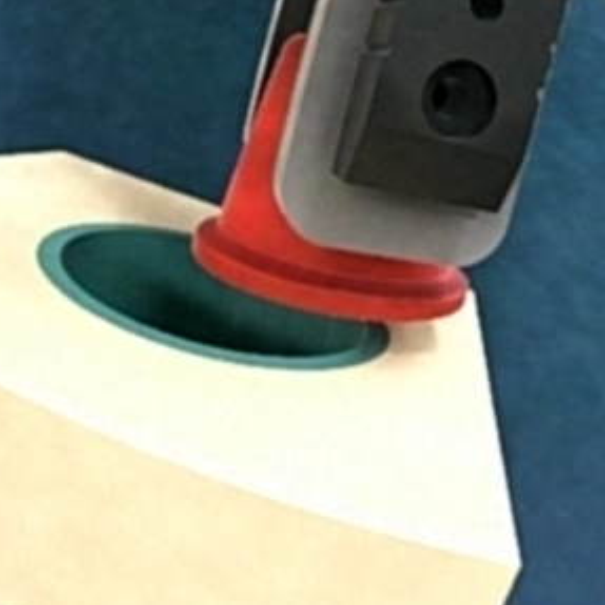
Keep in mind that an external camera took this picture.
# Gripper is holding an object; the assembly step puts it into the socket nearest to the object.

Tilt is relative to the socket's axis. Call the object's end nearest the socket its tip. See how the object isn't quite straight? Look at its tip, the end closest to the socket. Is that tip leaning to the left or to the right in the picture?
Right
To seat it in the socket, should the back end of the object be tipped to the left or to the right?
right
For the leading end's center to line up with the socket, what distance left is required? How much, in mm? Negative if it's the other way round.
13
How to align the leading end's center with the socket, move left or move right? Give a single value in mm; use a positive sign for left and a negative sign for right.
13
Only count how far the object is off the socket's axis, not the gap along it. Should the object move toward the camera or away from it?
toward
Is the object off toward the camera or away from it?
away
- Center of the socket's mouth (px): (216, 284)
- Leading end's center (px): (329, 270)
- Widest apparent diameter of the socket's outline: 318 px
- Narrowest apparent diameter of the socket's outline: 101 px
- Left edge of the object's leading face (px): (194, 243)
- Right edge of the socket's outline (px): (367, 326)
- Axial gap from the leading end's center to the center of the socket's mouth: 5 mm
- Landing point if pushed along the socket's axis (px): (319, 306)
